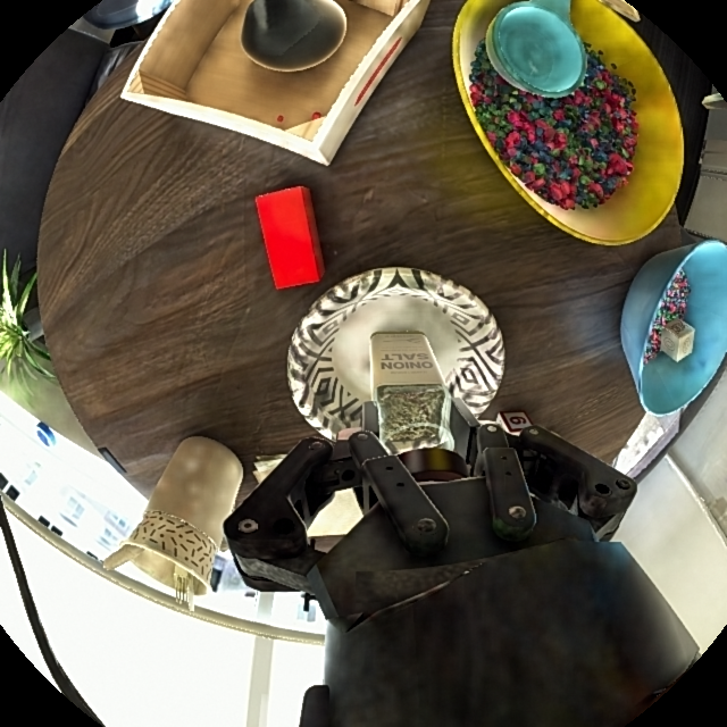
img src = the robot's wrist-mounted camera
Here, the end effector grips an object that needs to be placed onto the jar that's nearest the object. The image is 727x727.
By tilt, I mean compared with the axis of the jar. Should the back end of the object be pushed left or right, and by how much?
Right, 2°

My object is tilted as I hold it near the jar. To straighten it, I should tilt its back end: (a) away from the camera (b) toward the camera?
b

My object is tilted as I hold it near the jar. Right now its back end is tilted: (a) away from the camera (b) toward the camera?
a

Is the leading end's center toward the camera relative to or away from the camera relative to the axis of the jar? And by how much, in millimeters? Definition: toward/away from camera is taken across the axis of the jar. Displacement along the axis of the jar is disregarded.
away, 3.1 mm
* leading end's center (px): (421, 477)
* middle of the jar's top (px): (416, 451)
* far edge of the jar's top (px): (421, 475)
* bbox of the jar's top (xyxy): [378, 423, 454, 475]
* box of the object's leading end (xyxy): [374, 447, 467, 500]
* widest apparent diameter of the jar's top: 77 px
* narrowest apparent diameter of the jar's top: 52 px
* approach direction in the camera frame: [0.00, -0.49, 0.87]
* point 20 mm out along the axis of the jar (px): (422, 482)
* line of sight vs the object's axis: 56°
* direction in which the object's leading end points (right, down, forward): [0.01, -0.56, 0.83]
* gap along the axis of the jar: 14.3 mm
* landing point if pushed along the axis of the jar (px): (417, 455)
